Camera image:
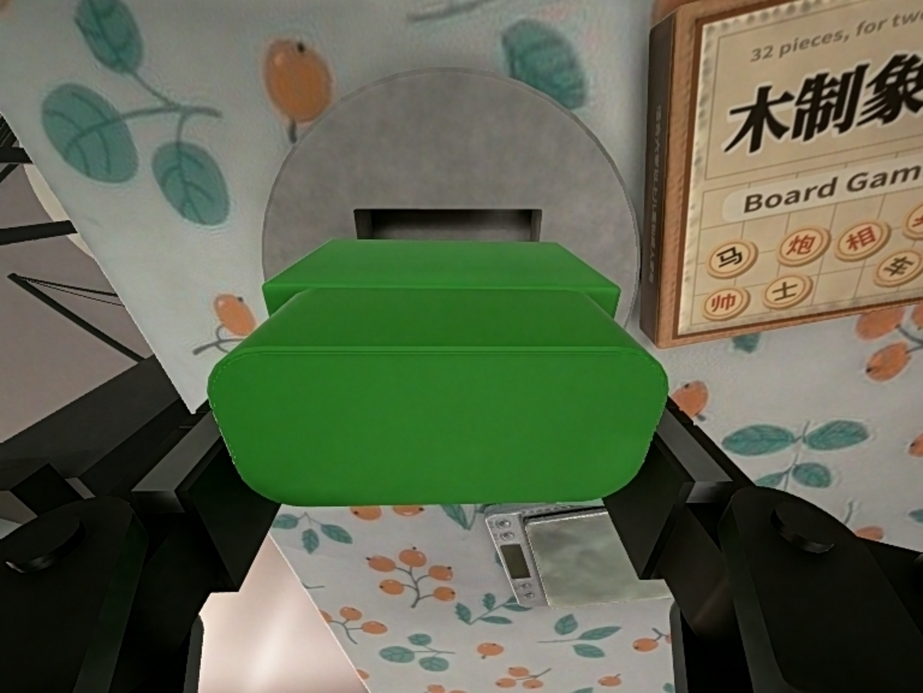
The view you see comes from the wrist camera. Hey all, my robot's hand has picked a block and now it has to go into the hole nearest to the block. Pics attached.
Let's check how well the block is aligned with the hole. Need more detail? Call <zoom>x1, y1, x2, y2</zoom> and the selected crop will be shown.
<zoom>260, 130, 740, 610</zoom>
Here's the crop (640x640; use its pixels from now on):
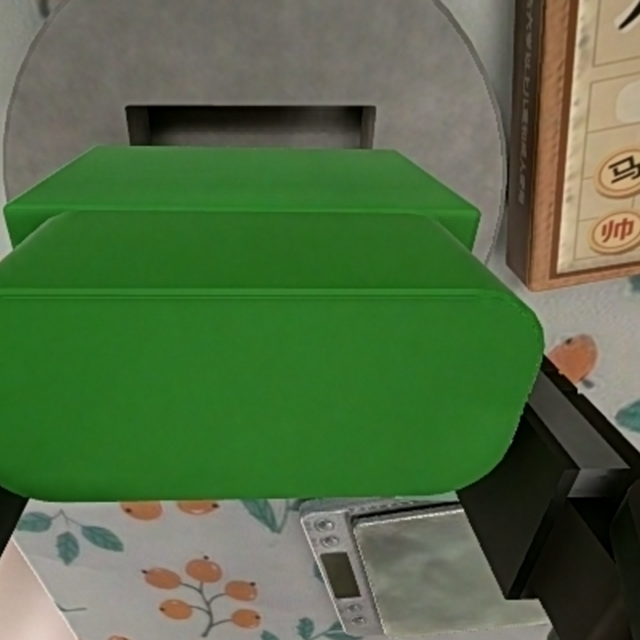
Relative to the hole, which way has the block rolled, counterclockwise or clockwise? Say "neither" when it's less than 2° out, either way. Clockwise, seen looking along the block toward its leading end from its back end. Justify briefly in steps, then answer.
Across its leading end, its midline runs from [113, 284] to [378, 285]
Matched to the hole, that would run from [114, 287] to [379, 282]
So it's rolled about 1° clockwise
Answer: neither
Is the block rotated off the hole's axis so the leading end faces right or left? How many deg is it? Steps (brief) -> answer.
Leading end at [247, 284]
50 mm back along its center line: [247, 454]
If it were straight, that would be at [223, 450]
The difference has a component of 24.3 px right
At about 7.28 px/mm, that's 24.3 / 7.28 = 3.3 mm
Its back end leans asin(3.3 / 50) = 4° that way, so its leading end points left
Answer: left, 4°
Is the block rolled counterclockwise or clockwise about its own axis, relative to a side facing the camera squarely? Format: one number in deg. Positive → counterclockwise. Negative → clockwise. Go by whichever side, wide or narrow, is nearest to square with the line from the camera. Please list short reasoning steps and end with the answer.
Across its leading end, its midline runs from [113, 284] to [378, 285]
Square to the camera, that would run from [113, 284] to [378, 285]
So it's rolled about 0°
Answer: 0
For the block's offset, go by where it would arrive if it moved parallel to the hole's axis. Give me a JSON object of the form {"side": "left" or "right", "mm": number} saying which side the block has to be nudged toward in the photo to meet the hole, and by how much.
{"side": "left", "mm": 1.3}
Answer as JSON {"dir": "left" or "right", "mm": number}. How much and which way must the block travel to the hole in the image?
{"dir": "left", "mm": 1.3}
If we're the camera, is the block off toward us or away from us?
away from us
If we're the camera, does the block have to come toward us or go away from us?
toward us
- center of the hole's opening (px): [252, 226]
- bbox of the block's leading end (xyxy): [91, 144, 399, 390]
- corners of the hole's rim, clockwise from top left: [124, 105], [376, 105], [355, 324], [154, 321]
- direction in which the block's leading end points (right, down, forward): [-0.04, -0.47, 0.88]
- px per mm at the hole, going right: 3.5
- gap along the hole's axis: 29.6 mm
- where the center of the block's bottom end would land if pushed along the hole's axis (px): [254, 238]
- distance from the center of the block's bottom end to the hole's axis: 3.8 mm
